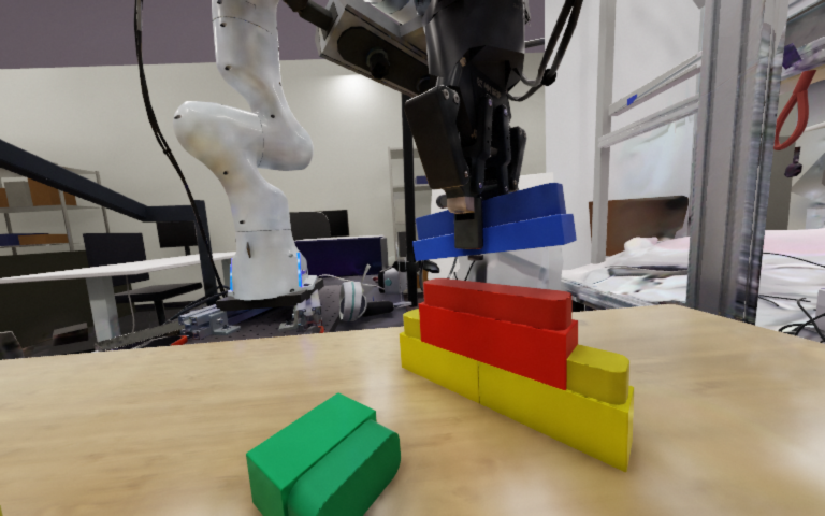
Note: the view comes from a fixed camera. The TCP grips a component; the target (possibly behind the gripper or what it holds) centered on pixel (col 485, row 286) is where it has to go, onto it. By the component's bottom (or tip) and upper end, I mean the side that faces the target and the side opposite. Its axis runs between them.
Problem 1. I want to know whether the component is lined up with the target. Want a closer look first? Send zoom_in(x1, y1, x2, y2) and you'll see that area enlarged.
zoom_in(380, 120, 640, 380)
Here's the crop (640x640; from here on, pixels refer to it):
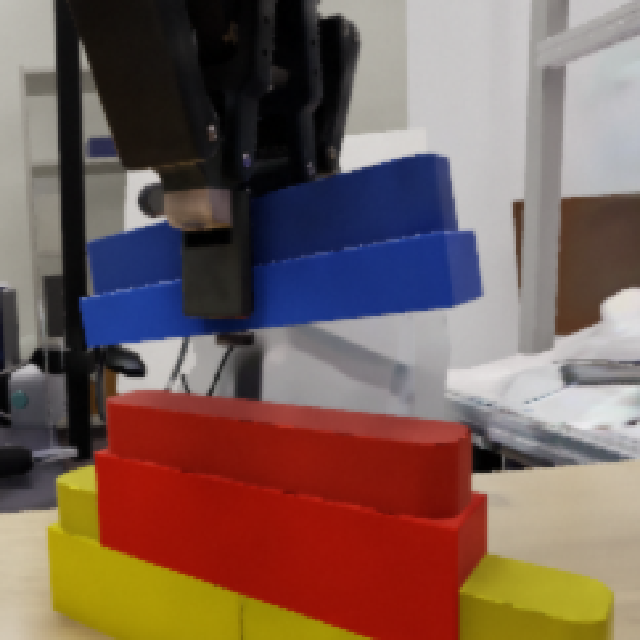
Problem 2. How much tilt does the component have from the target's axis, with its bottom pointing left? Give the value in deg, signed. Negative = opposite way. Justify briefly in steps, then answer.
Bottom at (254, 326)
10 mm back along its center line: (250, 296)
If it were straight, that would be at (253, 296)
The difference has a component of 3.4 px left
At about 3.12 px/mm, that's 3.4 / 3.12 = 1.1 mm
Its upper end leans asin(1.1 / 10) = 6° that way, so its bottom points right
Answer: -6
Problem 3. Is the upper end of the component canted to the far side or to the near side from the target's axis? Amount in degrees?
Far side, 3°
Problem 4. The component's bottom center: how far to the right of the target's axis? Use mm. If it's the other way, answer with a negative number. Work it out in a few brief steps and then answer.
Bottom at (254, 326), target at (258, 410)
Gap along the axis ≈ 28.5 mm
Pushed straight on, it lands at (257, 410)
Its miss has a component of 1.6 px left
Scale that way ≈ 3.07 px/mm
Offset = 1.6 / 3.07 = 0.5 mm
Answer: -0.5
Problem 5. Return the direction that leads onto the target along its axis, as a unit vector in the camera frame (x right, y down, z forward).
[0.06, 0.99, 0.11]
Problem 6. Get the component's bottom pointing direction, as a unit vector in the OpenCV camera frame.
[0.16, 0.99, 0.04]
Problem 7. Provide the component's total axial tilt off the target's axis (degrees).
7°
